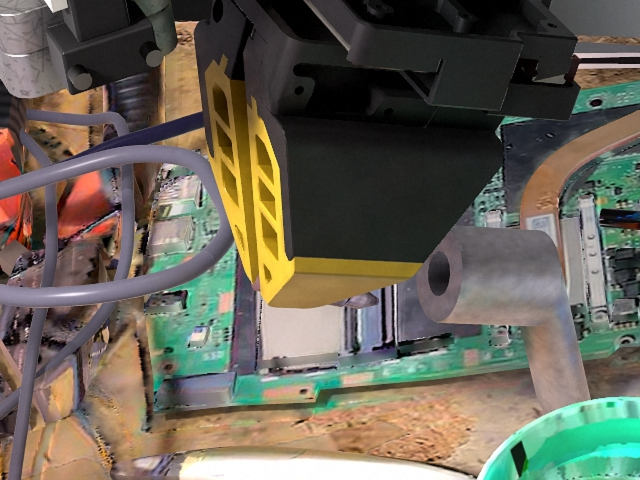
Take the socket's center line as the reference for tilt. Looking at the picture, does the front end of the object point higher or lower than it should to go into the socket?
lower
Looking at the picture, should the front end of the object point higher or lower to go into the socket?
higher
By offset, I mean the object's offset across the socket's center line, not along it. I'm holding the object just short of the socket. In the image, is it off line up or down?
down
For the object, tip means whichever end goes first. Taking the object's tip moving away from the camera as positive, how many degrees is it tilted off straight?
7°
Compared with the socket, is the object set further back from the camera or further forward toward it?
Further back
